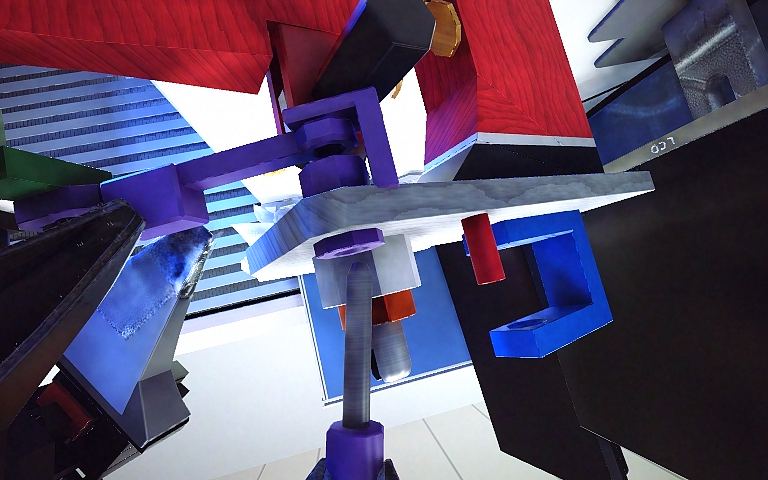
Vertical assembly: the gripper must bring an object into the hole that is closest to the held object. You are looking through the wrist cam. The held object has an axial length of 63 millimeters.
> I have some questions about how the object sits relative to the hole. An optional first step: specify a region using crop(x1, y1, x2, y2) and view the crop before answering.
crop(250, 200, 420, 370)
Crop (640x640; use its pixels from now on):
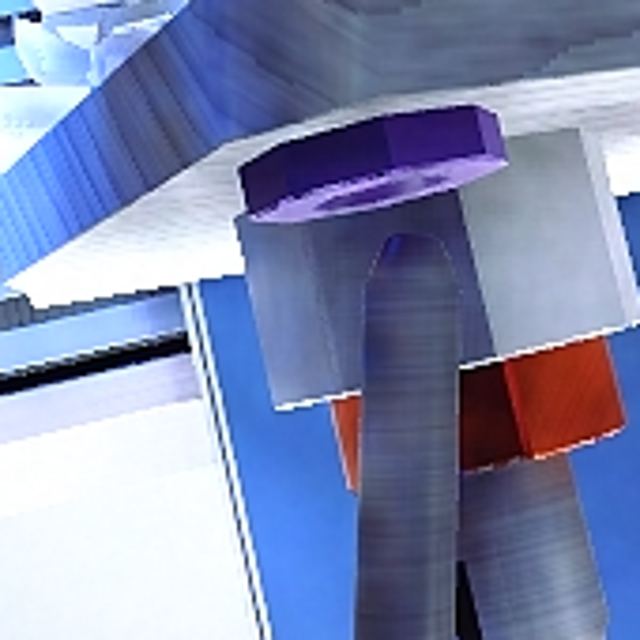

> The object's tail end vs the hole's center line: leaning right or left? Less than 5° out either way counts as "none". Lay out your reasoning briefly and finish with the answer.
Leading end at x=413, y=236
20 mm back along its center line: x=407, y=519
If it were straight, that would be at x=476, y=509
The difference has a component of 69.7 px left
At about 14.25 px/mm, that's 69.7 / 14.25 = 4.9 mm
Its tail end leans asin(4.9 / 20) = 14° that way, so its leading end points right
So: left
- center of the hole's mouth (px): x=381, y=193
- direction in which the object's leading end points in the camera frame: [0.01, -0.98, 0.20]
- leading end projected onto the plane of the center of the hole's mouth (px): x=402, y=188
